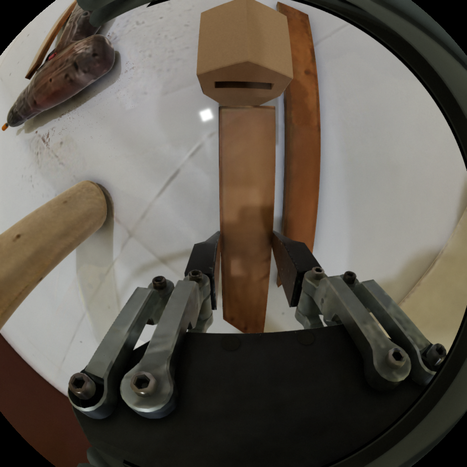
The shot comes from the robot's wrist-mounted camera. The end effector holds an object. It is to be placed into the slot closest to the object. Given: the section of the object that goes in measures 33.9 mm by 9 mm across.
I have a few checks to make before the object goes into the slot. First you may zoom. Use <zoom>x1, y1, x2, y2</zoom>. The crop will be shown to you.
<zoom>110, 40, 380, 310</zoom>
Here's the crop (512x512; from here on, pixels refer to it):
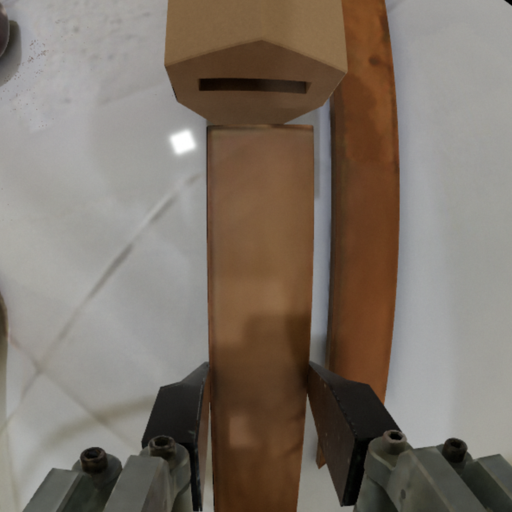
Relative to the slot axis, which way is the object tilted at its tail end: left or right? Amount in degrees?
0°
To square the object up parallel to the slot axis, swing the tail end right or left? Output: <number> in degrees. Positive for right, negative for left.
0
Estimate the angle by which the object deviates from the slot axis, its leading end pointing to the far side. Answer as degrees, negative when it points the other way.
-1
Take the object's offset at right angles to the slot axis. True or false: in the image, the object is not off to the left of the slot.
True
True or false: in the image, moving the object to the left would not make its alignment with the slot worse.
True
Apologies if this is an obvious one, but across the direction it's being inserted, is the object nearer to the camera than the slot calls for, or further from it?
further
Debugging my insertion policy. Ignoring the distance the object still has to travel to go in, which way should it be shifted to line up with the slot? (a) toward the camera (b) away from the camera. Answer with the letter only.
a
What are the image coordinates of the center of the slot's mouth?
(254, 84)
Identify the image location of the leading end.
(259, 125)
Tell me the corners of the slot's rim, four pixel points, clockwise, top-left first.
(196, 78), (312, 82), (306, 94), (198, 91)
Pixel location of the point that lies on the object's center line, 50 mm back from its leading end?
(260, 274)
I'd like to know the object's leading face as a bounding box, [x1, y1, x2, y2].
[206, 121, 313, 132]
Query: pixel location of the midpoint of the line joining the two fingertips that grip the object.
(257, 368)
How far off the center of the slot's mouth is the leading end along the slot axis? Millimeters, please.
12.6 mm
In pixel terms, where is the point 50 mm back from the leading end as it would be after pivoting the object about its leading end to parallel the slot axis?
(259, 274)
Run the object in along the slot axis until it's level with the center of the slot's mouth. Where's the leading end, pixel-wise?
(259, 92)
